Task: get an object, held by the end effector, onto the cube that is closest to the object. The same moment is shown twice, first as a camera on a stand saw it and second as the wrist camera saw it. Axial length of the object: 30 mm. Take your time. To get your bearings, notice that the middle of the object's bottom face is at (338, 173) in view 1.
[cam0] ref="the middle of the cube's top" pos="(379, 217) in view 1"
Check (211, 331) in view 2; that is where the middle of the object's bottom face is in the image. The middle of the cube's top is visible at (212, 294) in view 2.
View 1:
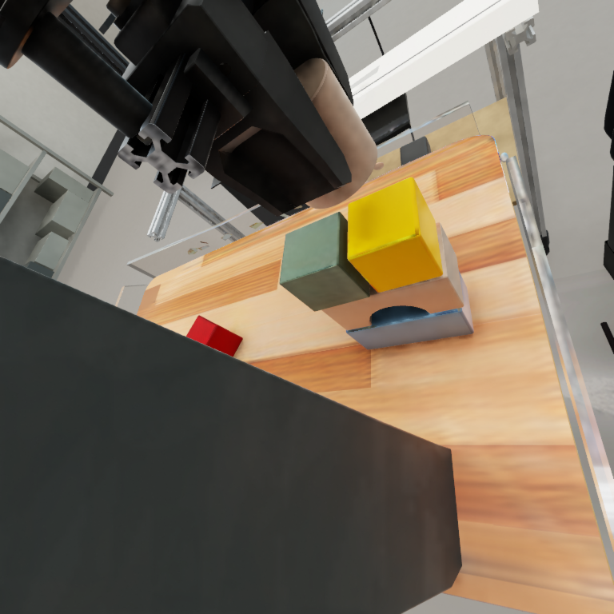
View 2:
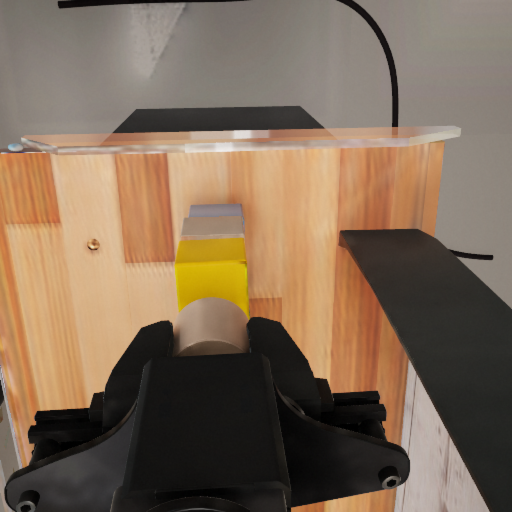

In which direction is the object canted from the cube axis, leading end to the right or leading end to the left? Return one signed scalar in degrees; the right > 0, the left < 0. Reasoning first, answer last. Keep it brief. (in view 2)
Leading end at (211, 331)
10 mm back along its center line: (211, 345)
If it were straight, that would be at (211, 345)
The difference has a component of 0.2 px to the right
At about 2.81 px/mm, that's 0.2 / 2.81 = 0.1 mm
Its tail end leans asin(0.1 / 10) = 1° that way, so its leading end points to the left
Answer: -1
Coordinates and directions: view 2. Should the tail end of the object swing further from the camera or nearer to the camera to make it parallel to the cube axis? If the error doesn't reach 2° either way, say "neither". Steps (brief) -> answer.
If it were straight, the object would be seen about 29° from end-on
It's seen about 30° from end-on
Its tail end leans 30 - 29 = 1° further from the camera, so its leading end points nearer to the camera
Answer: neither
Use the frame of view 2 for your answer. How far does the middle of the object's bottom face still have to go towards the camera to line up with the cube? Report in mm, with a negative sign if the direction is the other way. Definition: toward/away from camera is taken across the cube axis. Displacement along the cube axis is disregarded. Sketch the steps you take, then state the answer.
View 2: leading end at (211, 331), cube at (212, 294)
View 1: leading end at (338, 173), cube at (379, 217)
Let g be the gap along the axis, d the offset away from view 2's camera, and s the offset to the right in view 2
s ≈ -0.2 mm
In view 2 it looks 13.7 mm out along the axis: 0.43 g + 0.9 d = 13.7
In view 1 it looks 19.6 mm out along the axis: 0.74 g + 0.3 d - 0.6 s = 19.6
Solving: g = 25.0 mm, d = 3.3 mm
Answer: 3.3
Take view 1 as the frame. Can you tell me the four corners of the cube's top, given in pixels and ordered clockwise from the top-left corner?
(346, 203), (412, 174), (419, 234), (345, 259)
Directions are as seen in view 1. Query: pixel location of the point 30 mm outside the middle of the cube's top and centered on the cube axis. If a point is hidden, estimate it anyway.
(339, 159)
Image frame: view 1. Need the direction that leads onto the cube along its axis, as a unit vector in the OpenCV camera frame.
[0.57, 0.43, 0.70]
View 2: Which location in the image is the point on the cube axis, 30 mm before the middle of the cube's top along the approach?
(212, 330)
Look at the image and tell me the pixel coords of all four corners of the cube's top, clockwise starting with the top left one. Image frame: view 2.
(173, 264), (247, 260), (250, 322), (179, 327)
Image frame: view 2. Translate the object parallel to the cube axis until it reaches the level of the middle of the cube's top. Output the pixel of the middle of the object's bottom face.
(212, 301)
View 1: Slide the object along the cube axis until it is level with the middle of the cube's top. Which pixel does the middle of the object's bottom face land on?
(371, 219)
